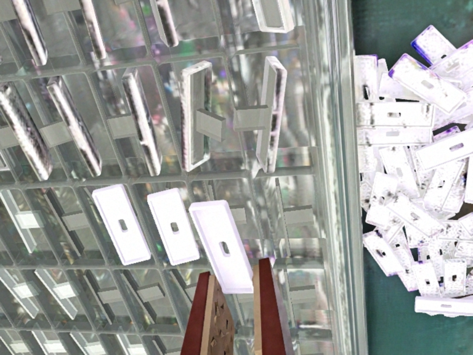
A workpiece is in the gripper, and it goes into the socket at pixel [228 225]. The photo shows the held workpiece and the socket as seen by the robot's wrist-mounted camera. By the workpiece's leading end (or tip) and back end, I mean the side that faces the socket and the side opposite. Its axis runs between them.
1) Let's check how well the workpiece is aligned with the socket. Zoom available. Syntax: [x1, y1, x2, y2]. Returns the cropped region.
[100, 80, 360, 340]
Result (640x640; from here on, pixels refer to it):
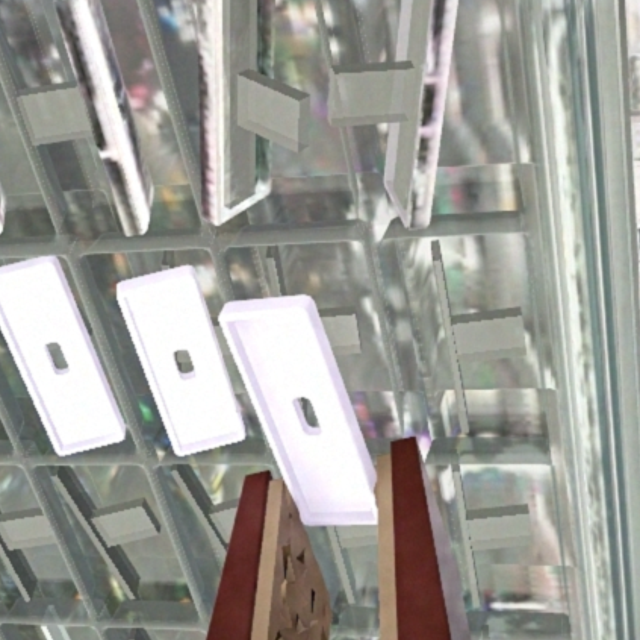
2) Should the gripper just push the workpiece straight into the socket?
Not yet. Tilt the workpiece's back end 4° right, pivoting on its leading end. Twist it 6° clockwise, as seen from its back end. Move the workpiece 12 mm to the far side. Then guide it straight in.
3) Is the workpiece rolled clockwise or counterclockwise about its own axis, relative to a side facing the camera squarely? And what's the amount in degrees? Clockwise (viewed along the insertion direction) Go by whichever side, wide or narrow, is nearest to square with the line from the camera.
34° counterclockwise
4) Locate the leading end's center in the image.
(310, 408)
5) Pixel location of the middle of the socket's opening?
(317, 357)
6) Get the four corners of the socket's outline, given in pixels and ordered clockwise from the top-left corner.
(219, 248), (362, 241), (406, 455), (278, 456)
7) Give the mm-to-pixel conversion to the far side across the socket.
4.9
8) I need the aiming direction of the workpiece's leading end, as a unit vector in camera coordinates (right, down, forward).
[0.25, -0.55, 0.80]
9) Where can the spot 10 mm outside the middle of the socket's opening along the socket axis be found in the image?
(304, 402)
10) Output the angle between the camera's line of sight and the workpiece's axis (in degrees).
45
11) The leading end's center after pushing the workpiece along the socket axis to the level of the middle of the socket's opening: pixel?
(341, 299)
